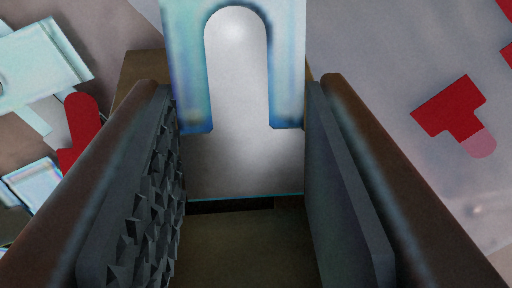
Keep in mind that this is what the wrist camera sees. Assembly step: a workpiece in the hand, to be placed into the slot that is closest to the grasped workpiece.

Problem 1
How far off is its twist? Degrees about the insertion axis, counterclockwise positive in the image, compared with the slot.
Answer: -2

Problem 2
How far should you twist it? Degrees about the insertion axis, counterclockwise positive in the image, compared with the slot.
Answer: +2

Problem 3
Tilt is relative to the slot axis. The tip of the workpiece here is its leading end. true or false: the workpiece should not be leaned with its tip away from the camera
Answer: false

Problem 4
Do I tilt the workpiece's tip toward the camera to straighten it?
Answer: No.

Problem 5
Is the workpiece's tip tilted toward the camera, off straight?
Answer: Yes.

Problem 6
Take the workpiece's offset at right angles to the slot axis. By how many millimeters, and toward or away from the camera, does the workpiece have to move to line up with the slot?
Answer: 1 mm away from the camera.

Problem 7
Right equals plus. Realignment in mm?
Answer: -6 mm
